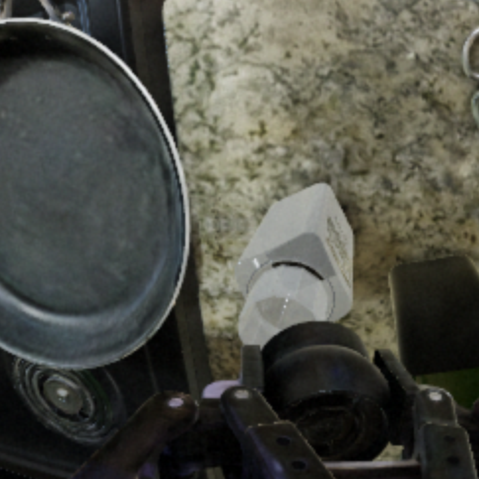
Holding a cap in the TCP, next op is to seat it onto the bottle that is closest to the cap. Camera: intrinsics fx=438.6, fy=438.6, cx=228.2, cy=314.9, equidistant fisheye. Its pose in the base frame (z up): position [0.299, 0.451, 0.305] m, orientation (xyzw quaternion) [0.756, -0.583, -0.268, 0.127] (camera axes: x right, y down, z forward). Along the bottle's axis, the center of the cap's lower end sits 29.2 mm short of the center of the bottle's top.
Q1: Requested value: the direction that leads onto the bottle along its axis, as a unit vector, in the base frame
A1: [0.00, 0.00, -1.00]

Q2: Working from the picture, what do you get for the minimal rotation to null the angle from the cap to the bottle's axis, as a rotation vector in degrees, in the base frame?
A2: [-14, -1, 0]

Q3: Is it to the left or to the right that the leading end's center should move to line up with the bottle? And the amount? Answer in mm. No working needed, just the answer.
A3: Left, 17.6 mm

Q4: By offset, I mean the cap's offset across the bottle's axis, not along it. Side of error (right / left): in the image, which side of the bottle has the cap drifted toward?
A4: Right

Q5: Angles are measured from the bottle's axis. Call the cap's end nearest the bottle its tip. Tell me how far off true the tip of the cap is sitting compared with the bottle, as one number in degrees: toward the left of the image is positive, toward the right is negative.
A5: 14°

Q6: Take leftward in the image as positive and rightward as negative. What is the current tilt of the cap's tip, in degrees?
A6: 14°

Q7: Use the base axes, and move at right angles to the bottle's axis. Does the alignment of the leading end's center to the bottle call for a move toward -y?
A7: No

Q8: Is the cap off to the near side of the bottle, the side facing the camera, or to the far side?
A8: near

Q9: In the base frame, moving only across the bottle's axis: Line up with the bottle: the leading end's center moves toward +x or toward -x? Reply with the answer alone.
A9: -x

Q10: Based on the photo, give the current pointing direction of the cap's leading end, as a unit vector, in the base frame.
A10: [-0.02, 0.25, -0.97]

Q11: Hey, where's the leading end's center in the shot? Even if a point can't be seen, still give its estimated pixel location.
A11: (312, 368)

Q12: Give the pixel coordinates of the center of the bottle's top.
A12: (279, 332)

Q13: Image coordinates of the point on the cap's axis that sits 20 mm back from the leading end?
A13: (319, 402)

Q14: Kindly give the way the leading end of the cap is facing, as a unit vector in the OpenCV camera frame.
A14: [0.01, -0.54, 0.84]

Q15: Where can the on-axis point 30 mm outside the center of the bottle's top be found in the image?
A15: (268, 370)

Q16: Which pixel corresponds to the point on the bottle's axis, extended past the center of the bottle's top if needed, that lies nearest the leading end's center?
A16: (268, 369)

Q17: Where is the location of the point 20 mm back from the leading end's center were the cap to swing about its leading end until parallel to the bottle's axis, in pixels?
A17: (306, 400)

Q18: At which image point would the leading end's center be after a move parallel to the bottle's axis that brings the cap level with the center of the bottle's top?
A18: (318, 330)

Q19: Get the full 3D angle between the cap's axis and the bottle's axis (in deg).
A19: 14 degrees
